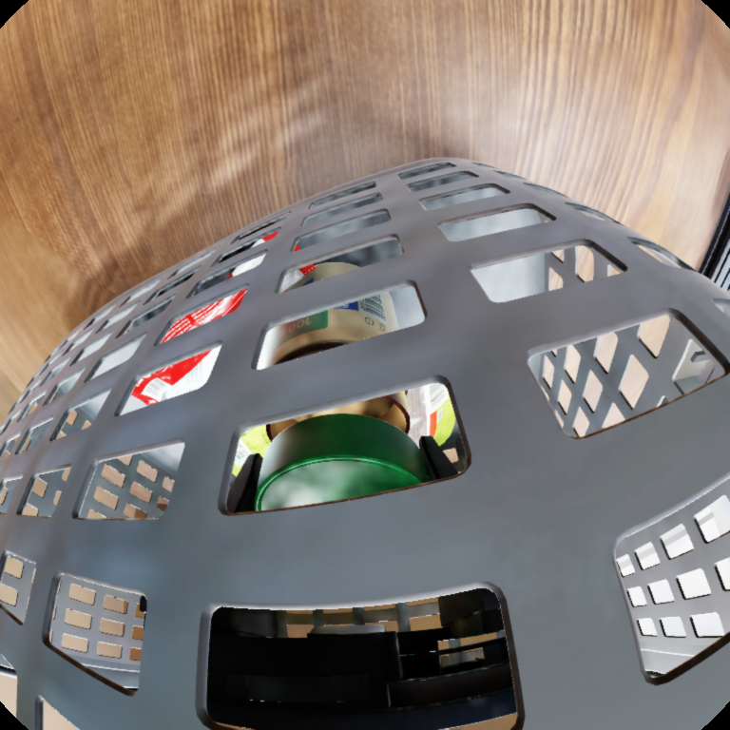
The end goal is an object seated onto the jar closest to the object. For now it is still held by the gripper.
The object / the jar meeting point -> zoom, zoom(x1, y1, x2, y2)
zoom(210, 300, 440, 530)
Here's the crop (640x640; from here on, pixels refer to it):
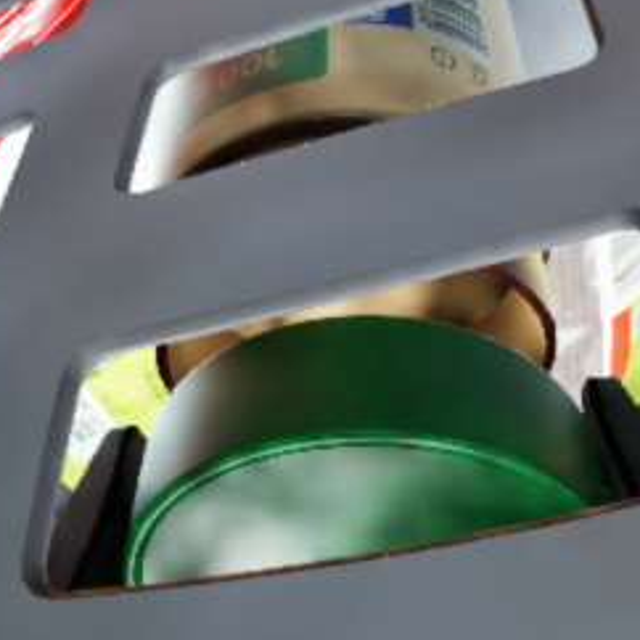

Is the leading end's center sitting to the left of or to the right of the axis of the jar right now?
right

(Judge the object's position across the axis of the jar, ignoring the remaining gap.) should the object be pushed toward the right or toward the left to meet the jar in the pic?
toward the left

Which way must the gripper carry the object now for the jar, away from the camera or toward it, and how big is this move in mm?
Toward the camera, 8.9 mm.

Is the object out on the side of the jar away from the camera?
Yes

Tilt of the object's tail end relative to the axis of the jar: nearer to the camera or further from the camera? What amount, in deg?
nearer, 18°

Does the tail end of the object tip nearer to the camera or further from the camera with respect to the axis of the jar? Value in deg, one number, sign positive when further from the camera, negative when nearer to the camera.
-18

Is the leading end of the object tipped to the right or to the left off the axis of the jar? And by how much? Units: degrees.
right, 2°

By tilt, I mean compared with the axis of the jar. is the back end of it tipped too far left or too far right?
left

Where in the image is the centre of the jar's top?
(357, 369)

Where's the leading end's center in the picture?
(371, 494)

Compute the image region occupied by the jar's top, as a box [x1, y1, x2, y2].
[156, 240, 559, 460]

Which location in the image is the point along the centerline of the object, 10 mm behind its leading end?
(371, 546)

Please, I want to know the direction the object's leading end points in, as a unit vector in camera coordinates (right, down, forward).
[-0.04, -0.47, 0.88]

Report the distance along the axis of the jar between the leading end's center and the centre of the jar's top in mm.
16.1 mm

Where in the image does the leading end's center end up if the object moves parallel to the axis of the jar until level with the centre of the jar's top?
(366, 400)

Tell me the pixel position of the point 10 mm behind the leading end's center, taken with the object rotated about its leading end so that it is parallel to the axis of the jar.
(374, 557)
